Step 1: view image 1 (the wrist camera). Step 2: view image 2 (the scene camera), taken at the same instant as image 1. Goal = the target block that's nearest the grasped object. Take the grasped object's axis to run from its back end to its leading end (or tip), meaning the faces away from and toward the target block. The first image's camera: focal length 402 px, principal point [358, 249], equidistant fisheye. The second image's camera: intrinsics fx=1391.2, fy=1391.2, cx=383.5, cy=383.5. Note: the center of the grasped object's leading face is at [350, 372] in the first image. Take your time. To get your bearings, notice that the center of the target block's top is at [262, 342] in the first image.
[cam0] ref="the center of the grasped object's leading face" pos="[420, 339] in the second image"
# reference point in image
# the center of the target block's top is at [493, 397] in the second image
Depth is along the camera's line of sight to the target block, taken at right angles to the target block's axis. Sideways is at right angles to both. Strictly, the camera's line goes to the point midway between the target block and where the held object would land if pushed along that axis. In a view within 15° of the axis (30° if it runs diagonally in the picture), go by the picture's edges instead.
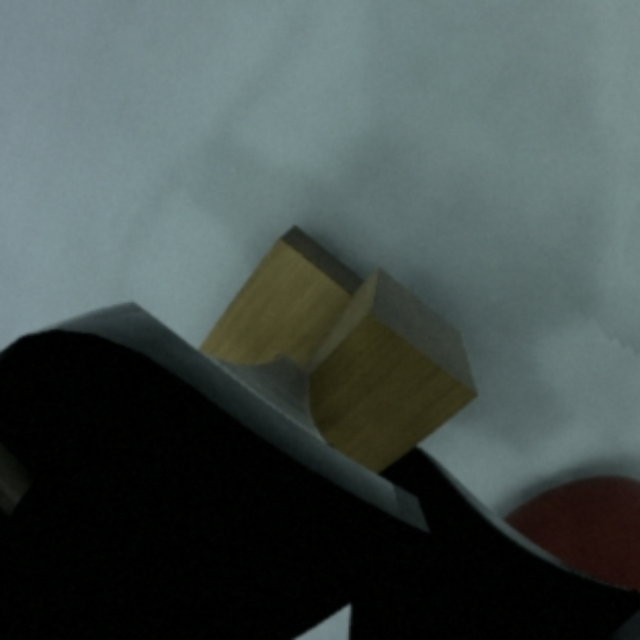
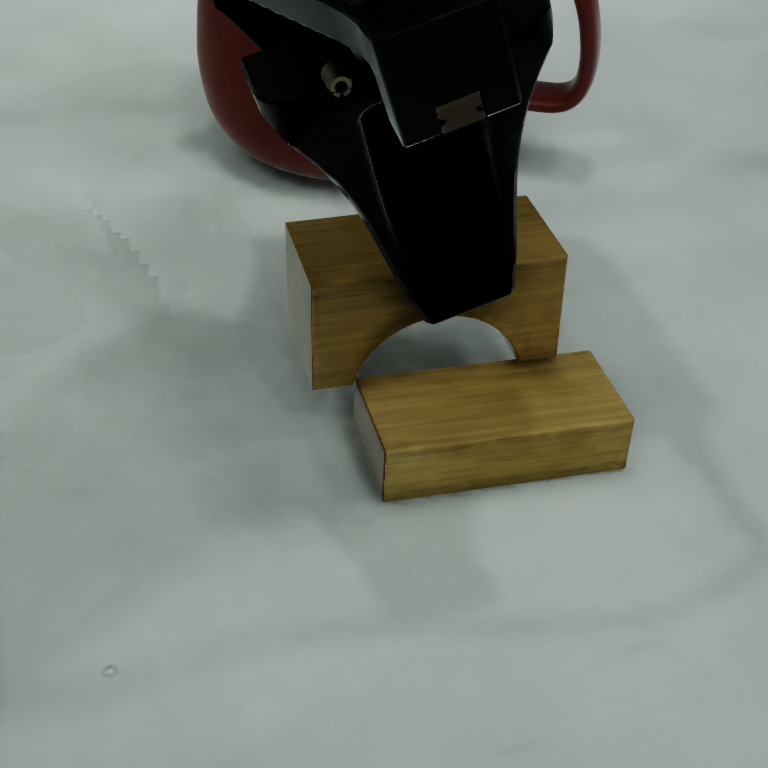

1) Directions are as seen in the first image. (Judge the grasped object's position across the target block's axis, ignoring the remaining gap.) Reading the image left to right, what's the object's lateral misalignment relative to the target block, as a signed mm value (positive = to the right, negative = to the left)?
+26.2 mm
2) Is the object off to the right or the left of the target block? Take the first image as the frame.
It's off to the right.
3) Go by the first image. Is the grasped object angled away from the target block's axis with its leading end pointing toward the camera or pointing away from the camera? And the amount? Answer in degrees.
1° away
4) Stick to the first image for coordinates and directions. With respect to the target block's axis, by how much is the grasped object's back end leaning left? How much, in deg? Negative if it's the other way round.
-1
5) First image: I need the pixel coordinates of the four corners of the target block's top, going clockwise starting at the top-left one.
[278, 235], [365, 304], [252, 421], [183, 369]
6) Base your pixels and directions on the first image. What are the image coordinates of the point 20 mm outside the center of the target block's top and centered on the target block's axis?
[235, 381]
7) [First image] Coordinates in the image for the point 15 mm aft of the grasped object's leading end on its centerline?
[343, 405]
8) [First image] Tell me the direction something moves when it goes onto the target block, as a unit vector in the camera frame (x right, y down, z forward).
[0.12, -0.29, 0.95]
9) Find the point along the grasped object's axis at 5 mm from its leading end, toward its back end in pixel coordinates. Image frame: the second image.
[420, 321]
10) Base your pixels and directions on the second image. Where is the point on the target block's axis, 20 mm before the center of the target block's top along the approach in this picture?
[502, 324]
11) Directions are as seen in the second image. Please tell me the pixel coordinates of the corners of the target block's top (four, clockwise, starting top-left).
[353, 376], [591, 347], [637, 419], [384, 453]
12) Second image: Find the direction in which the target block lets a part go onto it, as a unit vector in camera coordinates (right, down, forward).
[-0.04, 0.80, 0.60]
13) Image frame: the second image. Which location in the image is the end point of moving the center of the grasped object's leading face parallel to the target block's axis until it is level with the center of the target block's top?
[420, 342]
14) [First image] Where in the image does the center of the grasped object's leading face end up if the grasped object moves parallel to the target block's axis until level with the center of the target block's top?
[351, 371]
